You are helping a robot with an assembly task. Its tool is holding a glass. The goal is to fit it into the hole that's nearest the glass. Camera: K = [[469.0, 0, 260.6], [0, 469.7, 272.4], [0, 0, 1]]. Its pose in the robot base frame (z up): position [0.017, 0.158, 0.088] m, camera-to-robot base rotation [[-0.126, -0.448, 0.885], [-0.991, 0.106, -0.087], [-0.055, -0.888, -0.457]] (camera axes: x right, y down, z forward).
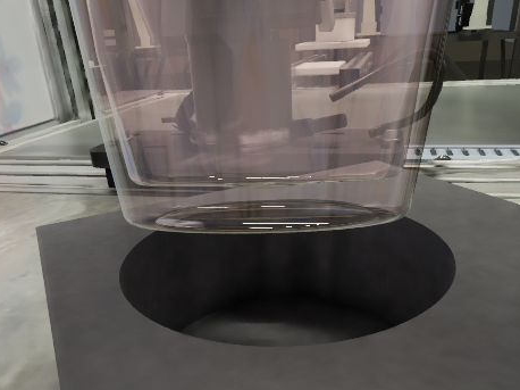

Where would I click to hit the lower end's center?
[266, 218]
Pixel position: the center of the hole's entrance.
[283, 250]
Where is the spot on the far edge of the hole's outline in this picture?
[279, 199]
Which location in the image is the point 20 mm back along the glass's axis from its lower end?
[264, 125]
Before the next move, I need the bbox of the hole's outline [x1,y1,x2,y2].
[120, 199, 455, 346]
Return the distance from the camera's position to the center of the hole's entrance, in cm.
10.8 cm
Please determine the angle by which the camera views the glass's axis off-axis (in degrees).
85 degrees
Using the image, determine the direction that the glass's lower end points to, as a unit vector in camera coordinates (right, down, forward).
[0.03, 0.98, 0.20]
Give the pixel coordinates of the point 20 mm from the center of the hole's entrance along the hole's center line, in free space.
[280, 164]
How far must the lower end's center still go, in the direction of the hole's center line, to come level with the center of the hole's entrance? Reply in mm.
8 mm
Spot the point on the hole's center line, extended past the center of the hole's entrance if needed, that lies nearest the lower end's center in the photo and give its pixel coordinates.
[282, 219]
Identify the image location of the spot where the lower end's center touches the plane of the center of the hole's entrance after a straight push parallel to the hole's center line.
[268, 249]
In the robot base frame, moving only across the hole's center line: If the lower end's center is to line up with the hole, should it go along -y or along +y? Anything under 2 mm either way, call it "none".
-y
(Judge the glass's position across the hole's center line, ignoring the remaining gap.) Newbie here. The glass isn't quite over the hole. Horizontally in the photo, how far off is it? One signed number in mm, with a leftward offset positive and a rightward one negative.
+4 mm
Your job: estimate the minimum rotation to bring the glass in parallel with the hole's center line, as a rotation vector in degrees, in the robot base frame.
[-3, -15, 0]
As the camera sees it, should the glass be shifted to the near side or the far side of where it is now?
the near side
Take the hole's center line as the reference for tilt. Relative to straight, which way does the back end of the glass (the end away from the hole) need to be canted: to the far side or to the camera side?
Camera side
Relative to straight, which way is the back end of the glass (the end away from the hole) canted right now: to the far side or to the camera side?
Far side
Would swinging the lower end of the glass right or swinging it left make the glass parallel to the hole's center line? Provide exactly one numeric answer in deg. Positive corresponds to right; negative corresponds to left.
1
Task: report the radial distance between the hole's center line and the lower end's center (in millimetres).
4 mm
